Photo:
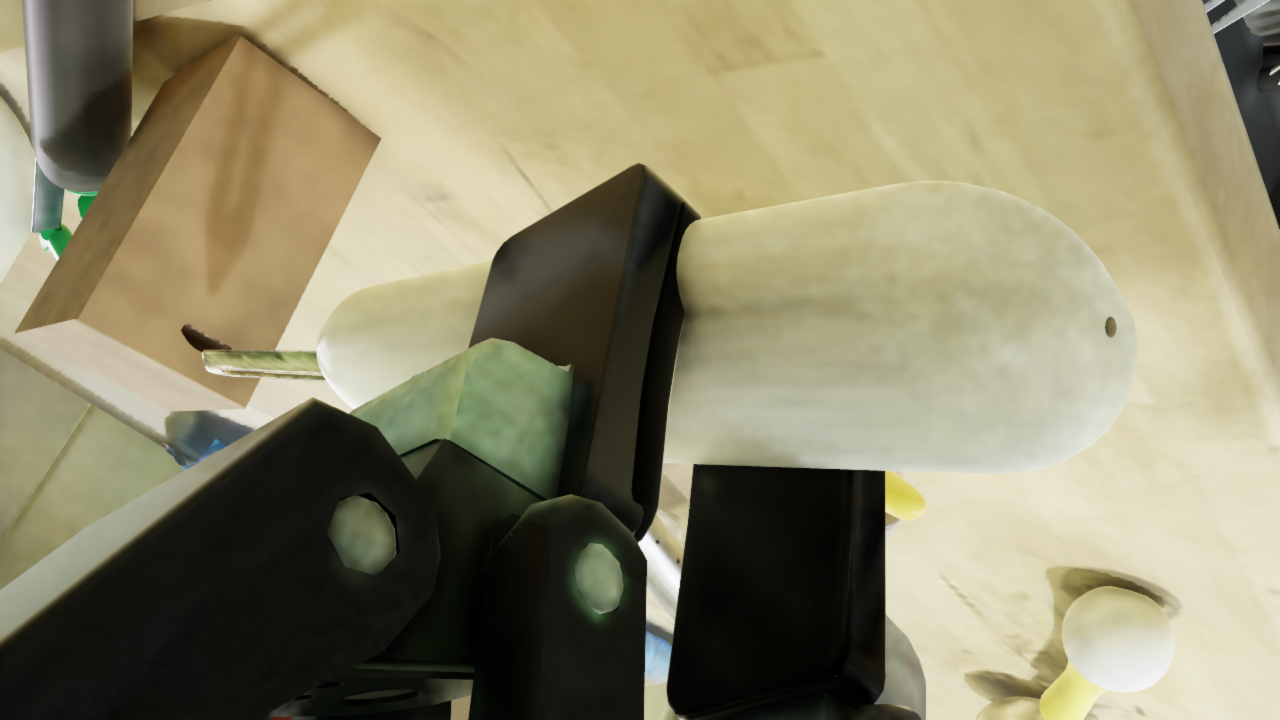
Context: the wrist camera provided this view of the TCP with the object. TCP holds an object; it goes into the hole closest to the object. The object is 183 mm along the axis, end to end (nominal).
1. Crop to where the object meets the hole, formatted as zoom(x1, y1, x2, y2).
zoom(110, 290, 270, 450)
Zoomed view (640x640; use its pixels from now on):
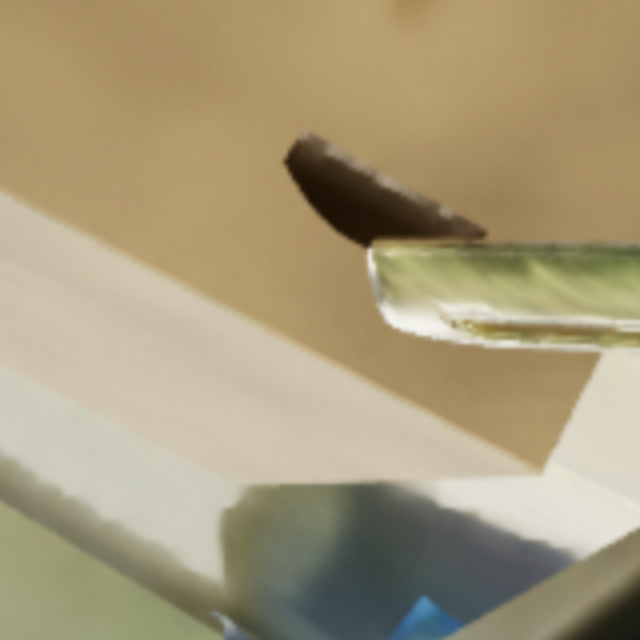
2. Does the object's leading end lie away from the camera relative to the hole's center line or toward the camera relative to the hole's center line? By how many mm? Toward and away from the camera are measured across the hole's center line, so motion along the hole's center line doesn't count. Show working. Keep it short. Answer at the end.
Leading end at (398, 320), hole at (379, 213)
Gap along the axis ≈ 8.4 mm
Pushed straight in, it lands at (334, 326)
Its miss has a component of 60.6 px toward the camera
Scale that way ≈ 19.96 px/mm
Offset = 60.6 / 19.96 = 3.0 mm
So: toward, 3.0 mm
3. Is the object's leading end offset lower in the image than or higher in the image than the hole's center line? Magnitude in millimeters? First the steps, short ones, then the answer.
Leading end at (398, 320), hole at (379, 213)
Gap along the axis ≈ 8.4 mm
Pushed straight in, it lands at (334, 326)
Its miss has a component of 107.0 px down in the image
Scale that way ≈ 20.0 px/mm
Offset = 107.0 / 20.0 = 5.4 mm
So: lower, 5.4 mm
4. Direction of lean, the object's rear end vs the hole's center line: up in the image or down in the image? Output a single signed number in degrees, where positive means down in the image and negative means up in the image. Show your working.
Leading end at (398, 320)
20 mm back along its center line: (564, 309)
If it were straight, that would be at (567, 303)
The difference has a component of 5.5 px down in the image
At about 22.1 px/mm, that's 5.5 / 22.1 = 0.2 mm
Its rear end leans asin(0.2 / 20) = 1° that way, so its leading end points up in the image
So: 1
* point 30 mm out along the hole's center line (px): (629, 176)
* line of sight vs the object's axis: 21°
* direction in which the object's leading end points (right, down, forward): [-0.66, 0.03, 0.75]
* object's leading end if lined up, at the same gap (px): (444, 203)
